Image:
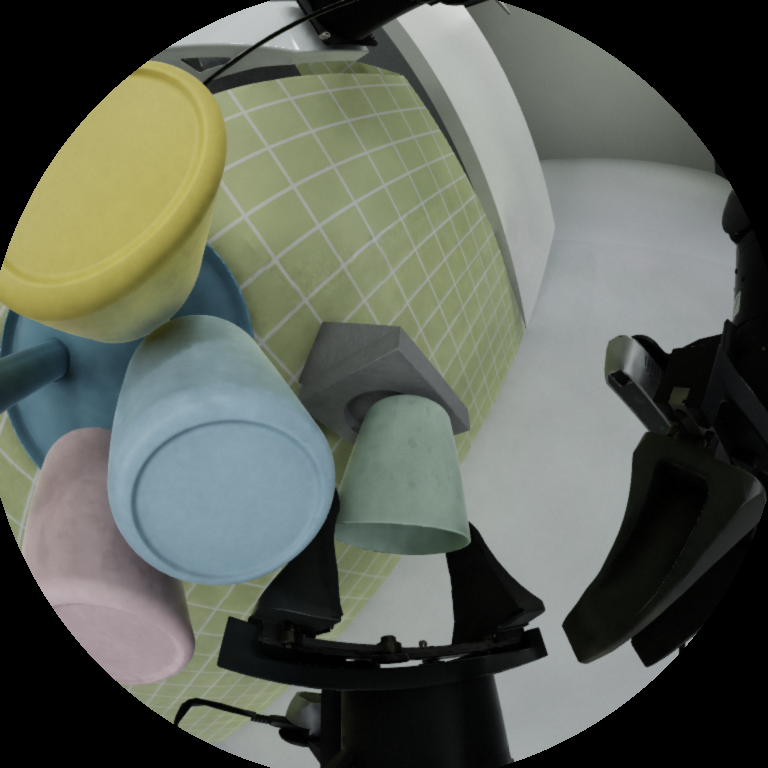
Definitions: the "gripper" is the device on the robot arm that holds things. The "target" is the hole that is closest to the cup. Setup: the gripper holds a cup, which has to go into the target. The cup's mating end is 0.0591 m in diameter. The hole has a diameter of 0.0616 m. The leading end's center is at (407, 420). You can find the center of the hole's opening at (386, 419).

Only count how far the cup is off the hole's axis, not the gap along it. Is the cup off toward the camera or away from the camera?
toward the camera
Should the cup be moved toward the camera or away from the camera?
away from the camera
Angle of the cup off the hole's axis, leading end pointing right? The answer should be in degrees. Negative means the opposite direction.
0.5
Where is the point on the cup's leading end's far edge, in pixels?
(404, 441)
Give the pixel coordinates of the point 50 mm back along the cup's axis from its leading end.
(402, 488)
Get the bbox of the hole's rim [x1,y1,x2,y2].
[343, 390, 430, 443]
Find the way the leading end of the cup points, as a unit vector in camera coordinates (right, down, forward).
[0.11, -0.71, 0.70]
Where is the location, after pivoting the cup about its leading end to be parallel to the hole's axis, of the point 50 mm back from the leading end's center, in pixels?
(403, 488)
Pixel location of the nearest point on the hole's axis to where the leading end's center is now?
(386, 424)
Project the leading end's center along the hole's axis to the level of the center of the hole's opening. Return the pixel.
(407, 415)
